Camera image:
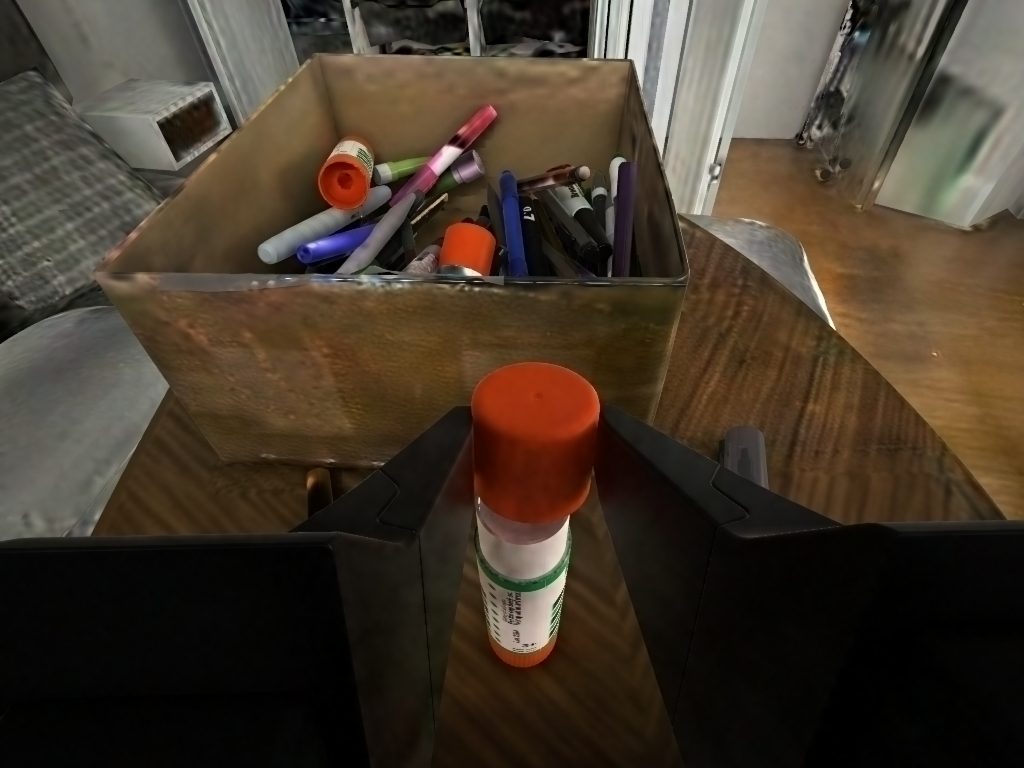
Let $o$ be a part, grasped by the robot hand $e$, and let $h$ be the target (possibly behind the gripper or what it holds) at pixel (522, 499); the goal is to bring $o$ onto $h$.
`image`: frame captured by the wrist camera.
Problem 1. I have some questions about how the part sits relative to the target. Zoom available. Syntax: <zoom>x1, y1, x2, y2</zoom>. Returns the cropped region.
<zoom>380, 310, 640, 570</zoom>
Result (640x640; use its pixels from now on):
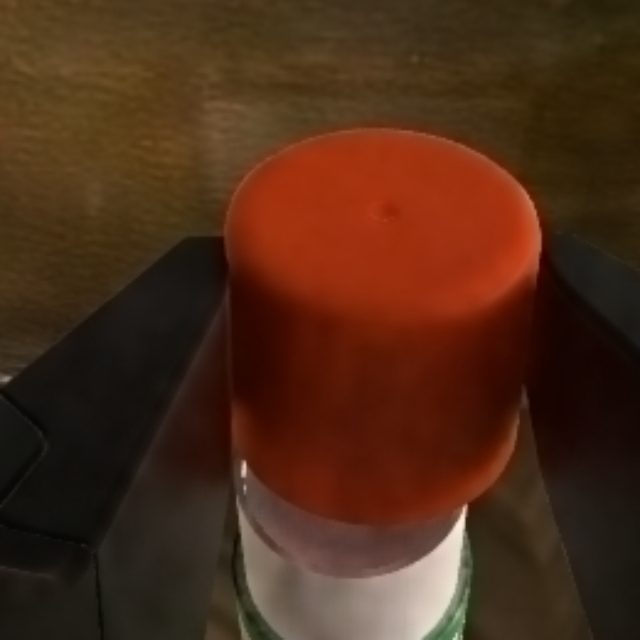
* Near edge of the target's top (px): [349, 579]
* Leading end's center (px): [373, 413]
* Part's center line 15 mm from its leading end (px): [379, 287]
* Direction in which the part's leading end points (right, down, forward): [-0.01, 0.81, 0.59]
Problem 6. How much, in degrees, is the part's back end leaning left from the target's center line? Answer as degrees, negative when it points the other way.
-1
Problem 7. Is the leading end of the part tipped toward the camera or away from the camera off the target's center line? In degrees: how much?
12 degrees toward
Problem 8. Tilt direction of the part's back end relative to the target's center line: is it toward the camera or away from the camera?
Away
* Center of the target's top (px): [351, 466]
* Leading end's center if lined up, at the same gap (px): [352, 409]
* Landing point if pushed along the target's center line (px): [371, 470]
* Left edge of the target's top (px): [233, 464]
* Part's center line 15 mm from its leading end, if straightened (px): [376, 315]
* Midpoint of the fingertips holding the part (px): [372, 292]
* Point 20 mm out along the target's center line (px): [352, 347]
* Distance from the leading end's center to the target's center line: 2 mm
